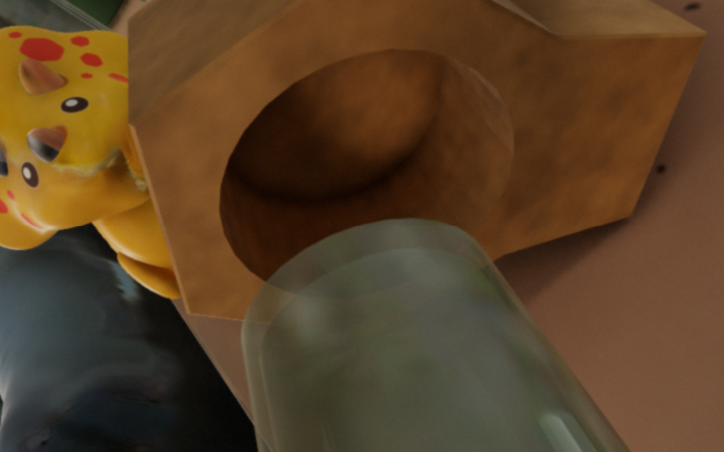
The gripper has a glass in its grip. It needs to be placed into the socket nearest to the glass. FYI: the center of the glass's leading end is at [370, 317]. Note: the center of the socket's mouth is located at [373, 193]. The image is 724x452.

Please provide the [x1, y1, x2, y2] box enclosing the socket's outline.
[218, 48, 513, 298]
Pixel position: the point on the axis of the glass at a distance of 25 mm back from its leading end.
[410, 412]
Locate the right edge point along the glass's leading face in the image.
[489, 263]
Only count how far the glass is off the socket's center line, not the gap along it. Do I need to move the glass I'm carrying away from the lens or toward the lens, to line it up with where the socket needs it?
I need to move it toward the lens.
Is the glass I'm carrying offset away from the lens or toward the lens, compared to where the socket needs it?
It's offset away from the lens.
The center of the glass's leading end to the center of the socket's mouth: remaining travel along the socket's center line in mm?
8.9 mm
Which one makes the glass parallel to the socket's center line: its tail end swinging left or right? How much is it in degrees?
Left, 1°
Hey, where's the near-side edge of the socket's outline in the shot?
[323, 66]
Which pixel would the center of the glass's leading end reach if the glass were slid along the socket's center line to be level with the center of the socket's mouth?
[359, 289]
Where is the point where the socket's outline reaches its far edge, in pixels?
[408, 281]
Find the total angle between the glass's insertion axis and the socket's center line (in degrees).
1°
